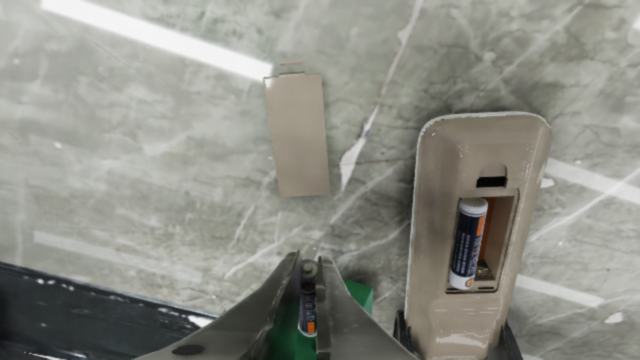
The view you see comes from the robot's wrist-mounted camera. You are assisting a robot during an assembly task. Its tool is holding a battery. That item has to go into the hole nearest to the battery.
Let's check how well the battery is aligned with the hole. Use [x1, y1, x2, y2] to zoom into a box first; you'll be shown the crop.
[210, 210, 360, 360]
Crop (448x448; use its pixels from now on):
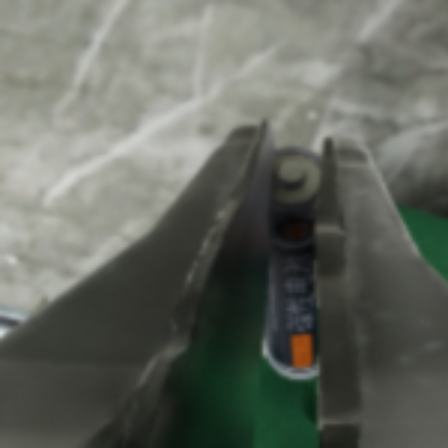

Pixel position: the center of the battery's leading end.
(300, 347)

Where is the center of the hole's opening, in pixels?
(338, 396)

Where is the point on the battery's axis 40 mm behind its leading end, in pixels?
(292, 189)

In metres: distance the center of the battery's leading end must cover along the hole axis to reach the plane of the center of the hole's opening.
0.0020 m

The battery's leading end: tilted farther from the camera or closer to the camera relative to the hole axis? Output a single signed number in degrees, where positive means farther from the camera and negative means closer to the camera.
12.4

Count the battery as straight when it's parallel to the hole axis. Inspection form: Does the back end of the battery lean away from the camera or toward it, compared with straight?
The back end leans 12.4° toward the camera.

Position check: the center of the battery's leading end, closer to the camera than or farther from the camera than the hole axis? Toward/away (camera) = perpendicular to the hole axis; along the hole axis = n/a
farther

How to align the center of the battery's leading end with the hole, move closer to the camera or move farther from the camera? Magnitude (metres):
closer, 0.0074 m
